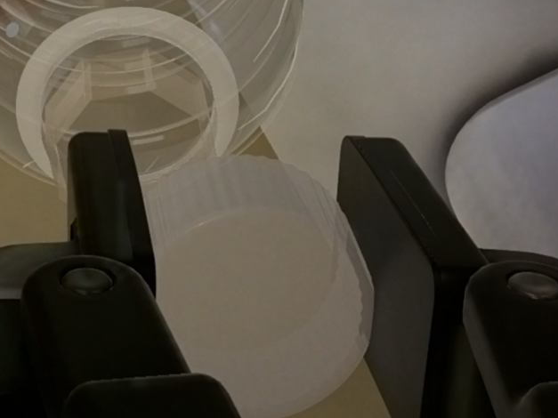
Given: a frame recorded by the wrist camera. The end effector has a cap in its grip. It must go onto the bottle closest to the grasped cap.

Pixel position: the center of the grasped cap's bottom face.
[234, 261]
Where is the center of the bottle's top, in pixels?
[132, 157]
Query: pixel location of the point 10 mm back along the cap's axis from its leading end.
[247, 304]
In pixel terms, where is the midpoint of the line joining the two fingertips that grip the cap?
[228, 209]
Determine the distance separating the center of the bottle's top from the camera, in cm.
18.2 cm
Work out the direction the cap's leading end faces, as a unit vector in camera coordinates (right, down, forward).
[0.00, -0.31, 0.95]
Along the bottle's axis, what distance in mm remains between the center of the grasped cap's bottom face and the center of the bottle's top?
18.9 mm
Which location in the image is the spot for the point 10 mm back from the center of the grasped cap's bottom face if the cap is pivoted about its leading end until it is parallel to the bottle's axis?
[245, 313]
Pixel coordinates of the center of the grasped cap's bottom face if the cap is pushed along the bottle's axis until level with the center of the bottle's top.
[217, 175]
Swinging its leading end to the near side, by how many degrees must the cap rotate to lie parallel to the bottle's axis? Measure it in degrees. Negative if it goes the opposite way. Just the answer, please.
+7
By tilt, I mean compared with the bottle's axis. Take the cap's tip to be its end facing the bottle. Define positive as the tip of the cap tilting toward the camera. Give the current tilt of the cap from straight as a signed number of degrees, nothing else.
-7
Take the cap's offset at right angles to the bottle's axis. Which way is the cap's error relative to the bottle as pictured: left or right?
Right
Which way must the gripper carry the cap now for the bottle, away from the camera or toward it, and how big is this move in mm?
Toward the camera, 4.9 mm.
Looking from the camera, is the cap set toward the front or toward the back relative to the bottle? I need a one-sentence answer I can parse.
It is set toward the back.
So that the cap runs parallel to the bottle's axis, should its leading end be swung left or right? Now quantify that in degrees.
Right, 2 deg
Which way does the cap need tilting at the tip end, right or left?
Right
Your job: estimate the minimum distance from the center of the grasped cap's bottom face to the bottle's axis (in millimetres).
12.0 mm
